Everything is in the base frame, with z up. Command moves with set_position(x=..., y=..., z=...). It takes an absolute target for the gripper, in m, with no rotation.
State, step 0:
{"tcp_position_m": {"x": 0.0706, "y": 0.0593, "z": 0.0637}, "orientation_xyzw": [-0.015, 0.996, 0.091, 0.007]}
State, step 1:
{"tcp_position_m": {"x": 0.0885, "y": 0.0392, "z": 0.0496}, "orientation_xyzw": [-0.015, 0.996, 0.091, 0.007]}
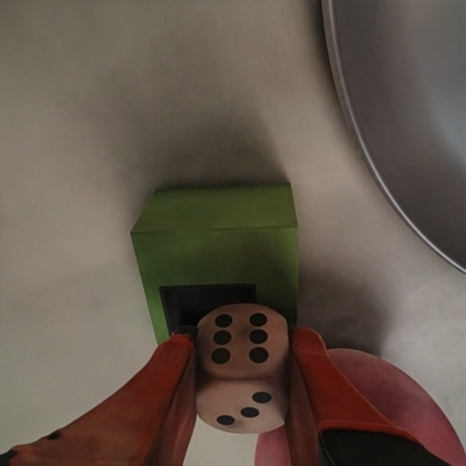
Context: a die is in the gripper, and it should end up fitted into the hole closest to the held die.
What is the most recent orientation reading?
[-0.015, 0.996, 0.091, 0.007]
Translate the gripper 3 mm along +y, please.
set_position(x=0.0885, y=0.0422, z=0.0496)
